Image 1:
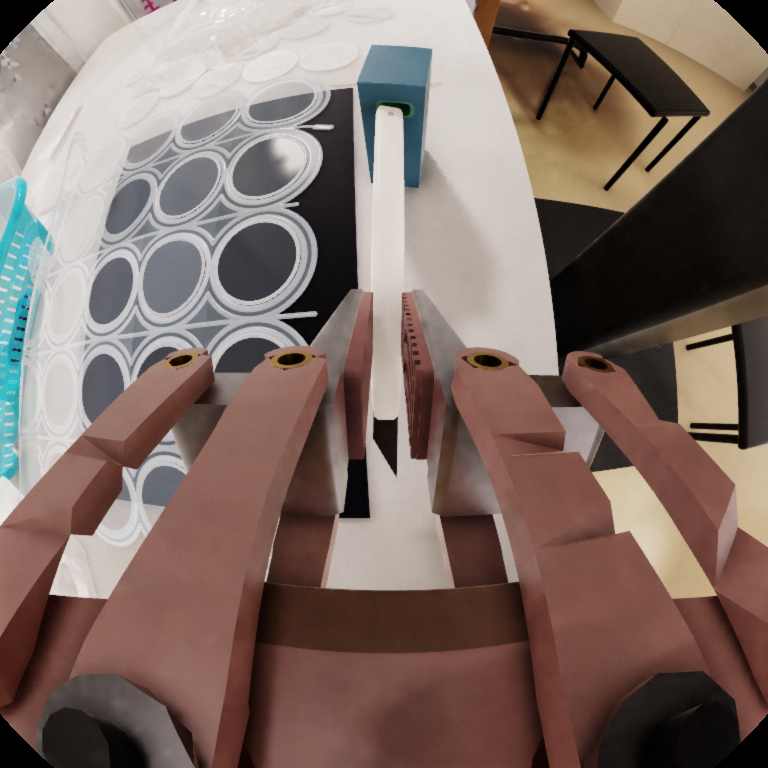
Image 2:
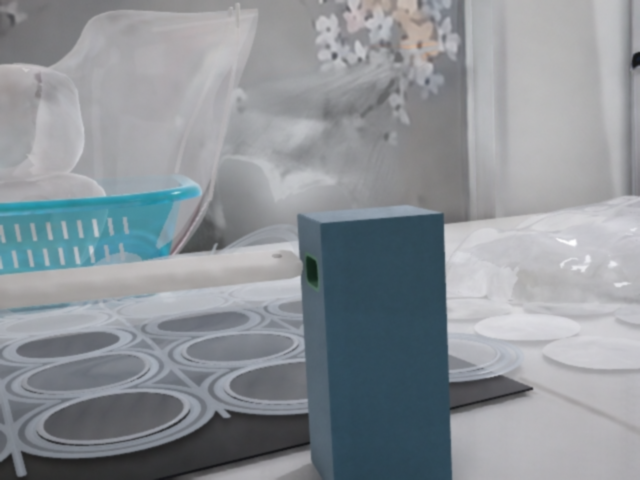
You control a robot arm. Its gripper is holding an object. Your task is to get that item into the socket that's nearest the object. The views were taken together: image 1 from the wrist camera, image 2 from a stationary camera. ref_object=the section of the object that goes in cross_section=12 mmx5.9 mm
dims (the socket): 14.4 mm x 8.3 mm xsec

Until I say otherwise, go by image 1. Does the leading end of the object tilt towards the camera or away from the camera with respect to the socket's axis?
Away
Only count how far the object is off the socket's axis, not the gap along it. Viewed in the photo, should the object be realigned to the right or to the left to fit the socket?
Right
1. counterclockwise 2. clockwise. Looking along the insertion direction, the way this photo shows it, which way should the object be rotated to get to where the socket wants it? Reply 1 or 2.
1
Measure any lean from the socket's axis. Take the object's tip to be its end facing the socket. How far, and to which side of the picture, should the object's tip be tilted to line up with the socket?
8° to the right
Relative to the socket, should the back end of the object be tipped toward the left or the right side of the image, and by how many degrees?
Toward the left side, 8 degrees
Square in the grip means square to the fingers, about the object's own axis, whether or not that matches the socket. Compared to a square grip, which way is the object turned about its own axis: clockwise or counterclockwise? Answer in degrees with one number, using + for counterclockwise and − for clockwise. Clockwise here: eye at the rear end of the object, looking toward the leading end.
-13
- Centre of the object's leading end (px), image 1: [389, 109]
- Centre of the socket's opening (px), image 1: [395, 109]
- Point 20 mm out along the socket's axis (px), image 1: [388, 136]
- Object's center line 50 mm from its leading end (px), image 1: [388, 188]
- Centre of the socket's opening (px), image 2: [311, 271]
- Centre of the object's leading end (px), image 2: [298, 262]
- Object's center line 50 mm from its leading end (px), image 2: [128, 279]
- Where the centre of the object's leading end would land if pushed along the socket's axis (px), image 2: [309, 261]
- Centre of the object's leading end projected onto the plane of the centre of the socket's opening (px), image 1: [390, 104]
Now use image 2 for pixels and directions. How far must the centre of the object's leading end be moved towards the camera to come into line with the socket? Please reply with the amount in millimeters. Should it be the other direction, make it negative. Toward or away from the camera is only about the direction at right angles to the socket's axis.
1.5
